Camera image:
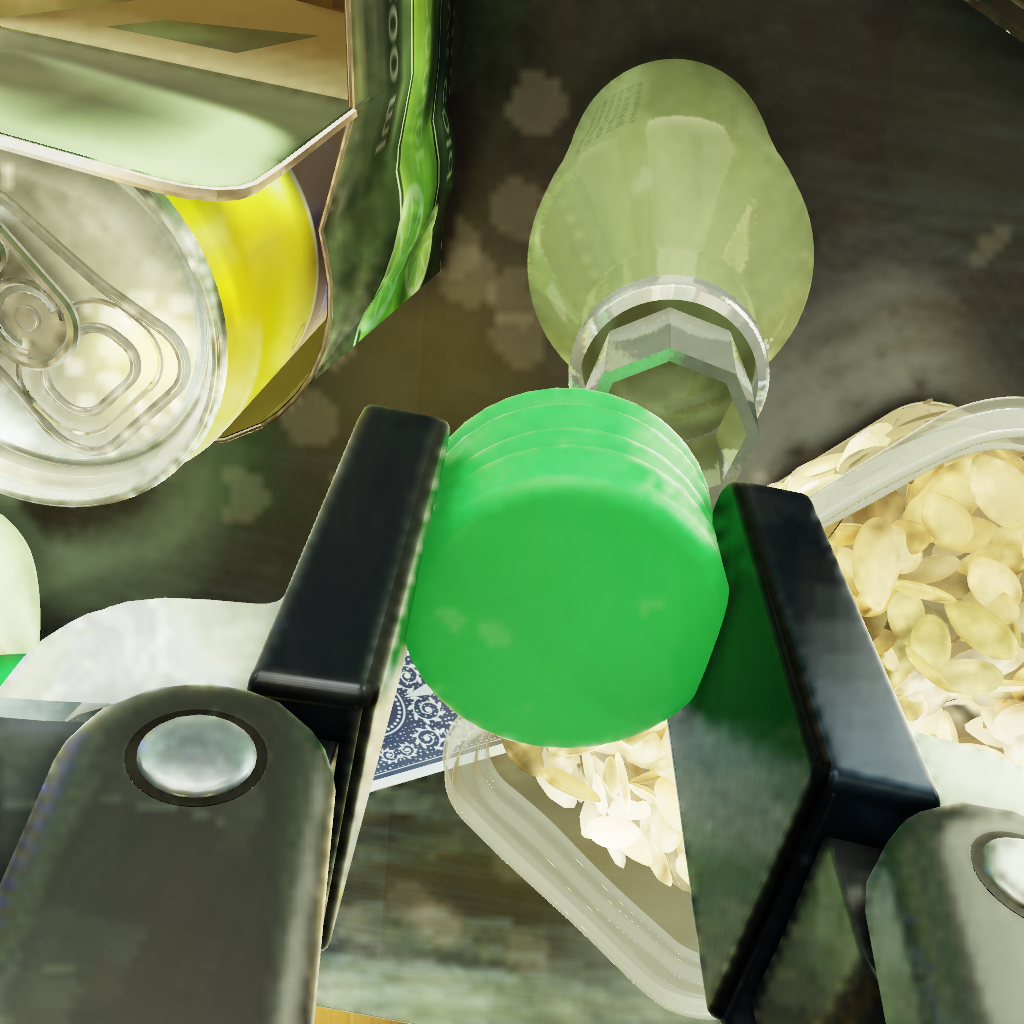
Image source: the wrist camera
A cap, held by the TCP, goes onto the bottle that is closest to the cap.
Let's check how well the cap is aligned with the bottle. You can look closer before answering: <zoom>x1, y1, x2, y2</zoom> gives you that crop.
<zoom>260, 200, 790, 730</zoom>
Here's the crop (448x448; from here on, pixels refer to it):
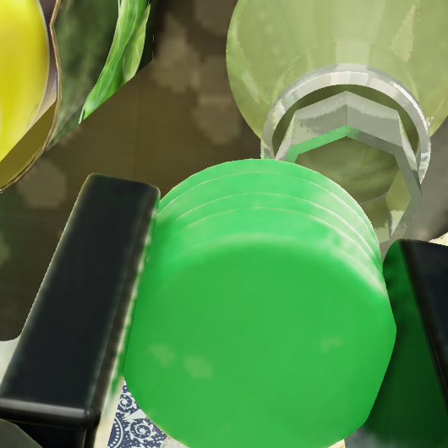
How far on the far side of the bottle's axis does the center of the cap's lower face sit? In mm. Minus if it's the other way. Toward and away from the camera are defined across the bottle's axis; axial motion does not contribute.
-4.1
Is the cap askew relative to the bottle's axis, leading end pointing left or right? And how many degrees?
5° left
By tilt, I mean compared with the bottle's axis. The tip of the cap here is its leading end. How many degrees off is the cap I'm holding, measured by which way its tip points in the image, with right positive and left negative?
-5°
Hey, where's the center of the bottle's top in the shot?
(344, 197)
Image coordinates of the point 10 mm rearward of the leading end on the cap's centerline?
(256, 314)
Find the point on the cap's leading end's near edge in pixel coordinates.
(263, 153)
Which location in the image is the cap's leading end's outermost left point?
(138, 258)
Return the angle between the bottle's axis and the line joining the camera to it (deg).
24
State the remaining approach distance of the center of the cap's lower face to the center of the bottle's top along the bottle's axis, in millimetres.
28.1 mm
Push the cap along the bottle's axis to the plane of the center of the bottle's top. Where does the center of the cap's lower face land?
(275, 164)
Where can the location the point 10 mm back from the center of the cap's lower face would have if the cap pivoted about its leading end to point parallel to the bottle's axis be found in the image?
(248, 313)
